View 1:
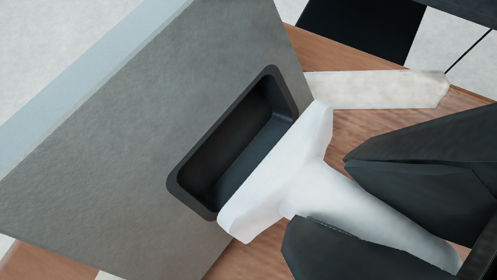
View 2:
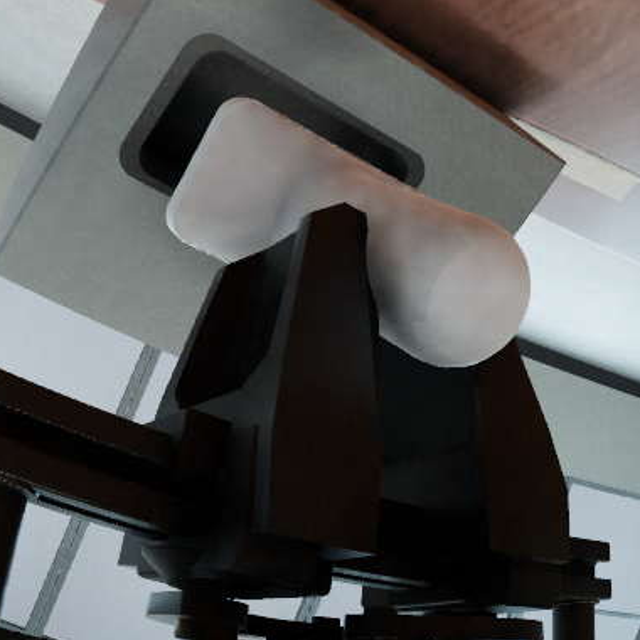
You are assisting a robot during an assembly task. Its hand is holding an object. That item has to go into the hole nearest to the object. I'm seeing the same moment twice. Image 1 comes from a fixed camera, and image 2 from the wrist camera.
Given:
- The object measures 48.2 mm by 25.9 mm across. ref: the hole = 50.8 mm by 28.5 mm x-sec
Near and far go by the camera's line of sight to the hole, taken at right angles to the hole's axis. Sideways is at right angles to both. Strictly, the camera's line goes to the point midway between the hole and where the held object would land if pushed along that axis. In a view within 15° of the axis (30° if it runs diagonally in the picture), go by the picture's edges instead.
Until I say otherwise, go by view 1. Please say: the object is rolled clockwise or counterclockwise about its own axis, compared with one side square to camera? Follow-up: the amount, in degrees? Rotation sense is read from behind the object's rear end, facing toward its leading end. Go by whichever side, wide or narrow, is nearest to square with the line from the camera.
Clockwise, 13°
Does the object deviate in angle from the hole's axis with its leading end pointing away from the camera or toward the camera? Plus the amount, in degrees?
Toward, 16°
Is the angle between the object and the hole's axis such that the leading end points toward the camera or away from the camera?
Toward
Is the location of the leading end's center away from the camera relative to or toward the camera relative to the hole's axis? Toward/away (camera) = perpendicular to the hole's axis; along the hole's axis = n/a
Toward
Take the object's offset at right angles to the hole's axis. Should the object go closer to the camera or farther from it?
Farther
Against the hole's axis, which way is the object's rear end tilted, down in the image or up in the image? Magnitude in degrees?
Down, 6°
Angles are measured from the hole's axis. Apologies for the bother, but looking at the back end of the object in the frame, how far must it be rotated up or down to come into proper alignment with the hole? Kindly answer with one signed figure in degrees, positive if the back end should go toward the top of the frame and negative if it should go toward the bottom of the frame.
+6°
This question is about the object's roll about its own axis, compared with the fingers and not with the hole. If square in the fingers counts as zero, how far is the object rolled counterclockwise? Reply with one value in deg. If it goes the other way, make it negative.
0
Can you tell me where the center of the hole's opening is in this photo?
(242, 145)
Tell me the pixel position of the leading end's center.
(275, 168)
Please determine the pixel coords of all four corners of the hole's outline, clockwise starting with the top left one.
(269, 68), (295, 119), (216, 216), (170, 179)
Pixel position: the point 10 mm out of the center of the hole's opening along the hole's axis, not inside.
(260, 154)
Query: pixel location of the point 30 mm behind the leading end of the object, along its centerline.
(360, 229)
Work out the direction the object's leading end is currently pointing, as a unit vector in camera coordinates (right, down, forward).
[-0.73, -0.50, 0.47]
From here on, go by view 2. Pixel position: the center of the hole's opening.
(278, 165)
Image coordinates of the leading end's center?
(307, 215)
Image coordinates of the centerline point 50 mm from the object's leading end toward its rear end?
(473, 299)
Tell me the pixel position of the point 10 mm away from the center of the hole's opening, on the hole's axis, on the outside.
(289, 187)
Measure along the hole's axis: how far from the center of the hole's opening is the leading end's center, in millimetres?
19.1 mm
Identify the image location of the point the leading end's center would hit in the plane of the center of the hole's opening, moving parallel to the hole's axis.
(285, 171)
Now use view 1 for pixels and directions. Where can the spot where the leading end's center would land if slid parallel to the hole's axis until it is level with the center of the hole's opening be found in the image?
(238, 148)
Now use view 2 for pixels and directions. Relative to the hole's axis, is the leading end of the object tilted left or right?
Left
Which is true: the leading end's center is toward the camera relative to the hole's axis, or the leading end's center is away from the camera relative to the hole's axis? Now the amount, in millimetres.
Away, 1.8 mm
